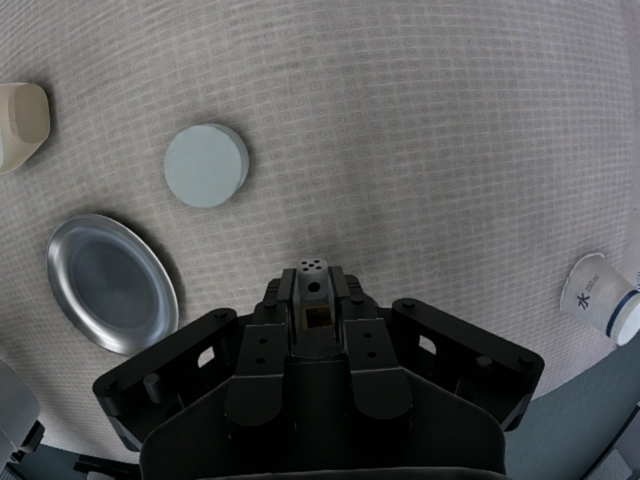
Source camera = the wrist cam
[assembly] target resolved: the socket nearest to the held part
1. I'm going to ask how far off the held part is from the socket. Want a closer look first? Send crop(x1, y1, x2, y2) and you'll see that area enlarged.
crop(260, 240, 360, 340)
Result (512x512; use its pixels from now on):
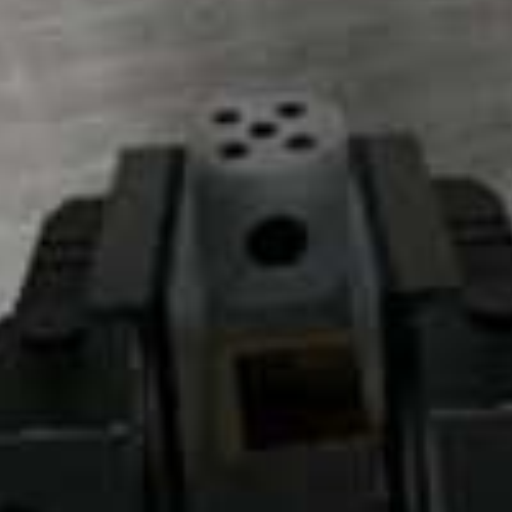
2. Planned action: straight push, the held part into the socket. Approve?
No. Tilt the held part's tail end 5° to the left and 4° away from the viewer, pivoting on its leading end. Twist it 6° clockwise, as seen from its tail end. Shift the held part 2.4 mm to the right and 3.5 mm toward the viewer. Then push it straight in.
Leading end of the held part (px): (271, 264)
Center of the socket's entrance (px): (315, 391)
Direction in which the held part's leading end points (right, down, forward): [0.04, 0.90, 0.43]
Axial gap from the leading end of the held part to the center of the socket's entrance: 14.7 mm
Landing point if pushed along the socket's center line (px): (290, 376)
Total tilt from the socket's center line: 6°
